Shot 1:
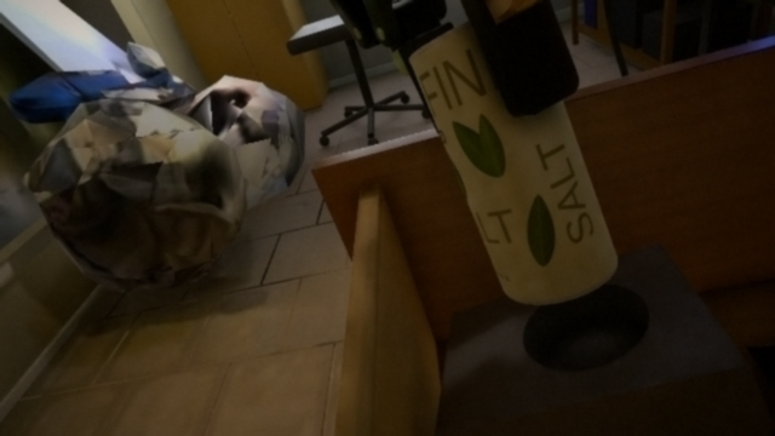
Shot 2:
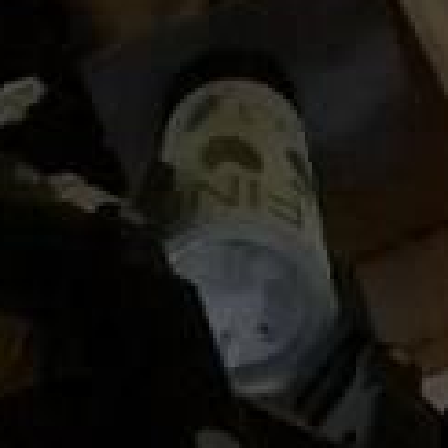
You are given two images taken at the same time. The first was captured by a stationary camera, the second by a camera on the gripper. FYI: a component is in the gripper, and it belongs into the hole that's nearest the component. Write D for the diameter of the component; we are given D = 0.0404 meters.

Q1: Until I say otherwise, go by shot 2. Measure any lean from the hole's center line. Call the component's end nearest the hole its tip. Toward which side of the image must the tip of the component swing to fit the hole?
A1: Left
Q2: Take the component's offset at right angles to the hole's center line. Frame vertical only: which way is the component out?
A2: Toward the bottom
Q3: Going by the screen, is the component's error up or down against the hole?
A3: The error is down on the screen.
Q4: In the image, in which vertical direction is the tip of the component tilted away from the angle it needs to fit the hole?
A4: Up
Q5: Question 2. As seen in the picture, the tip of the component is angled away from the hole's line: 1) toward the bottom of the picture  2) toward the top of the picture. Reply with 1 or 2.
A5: 2
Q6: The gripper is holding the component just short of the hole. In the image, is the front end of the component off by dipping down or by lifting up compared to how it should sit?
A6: up
